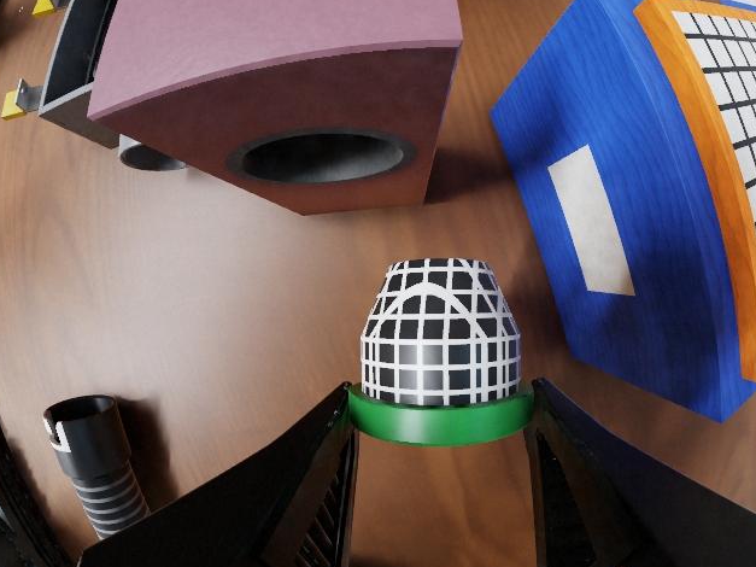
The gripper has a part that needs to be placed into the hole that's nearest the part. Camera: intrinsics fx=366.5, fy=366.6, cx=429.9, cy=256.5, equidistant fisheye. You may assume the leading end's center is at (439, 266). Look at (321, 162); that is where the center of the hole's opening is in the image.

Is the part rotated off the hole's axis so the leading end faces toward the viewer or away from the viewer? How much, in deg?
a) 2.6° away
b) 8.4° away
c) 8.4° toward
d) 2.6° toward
b

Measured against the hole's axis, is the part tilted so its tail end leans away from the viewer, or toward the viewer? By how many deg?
8.4° toward

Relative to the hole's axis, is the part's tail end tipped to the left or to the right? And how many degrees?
5.3° left

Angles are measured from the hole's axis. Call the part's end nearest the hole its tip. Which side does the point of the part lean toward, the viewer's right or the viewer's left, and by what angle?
The viewer's right, 5.3°

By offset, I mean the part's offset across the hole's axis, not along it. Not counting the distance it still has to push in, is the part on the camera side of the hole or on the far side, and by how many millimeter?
On the camera side, 6.1 mm.

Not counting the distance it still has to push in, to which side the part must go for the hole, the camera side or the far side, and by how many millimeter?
To the far side, 6.1 mm.
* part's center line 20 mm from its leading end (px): (440, 347)
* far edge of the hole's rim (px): (332, 181)
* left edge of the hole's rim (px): (245, 171)
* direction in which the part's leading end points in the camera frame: [-0.01, -0.99, 0.17]
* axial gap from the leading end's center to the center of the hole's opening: 30.3 mm
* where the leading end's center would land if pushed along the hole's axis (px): (429, 148)
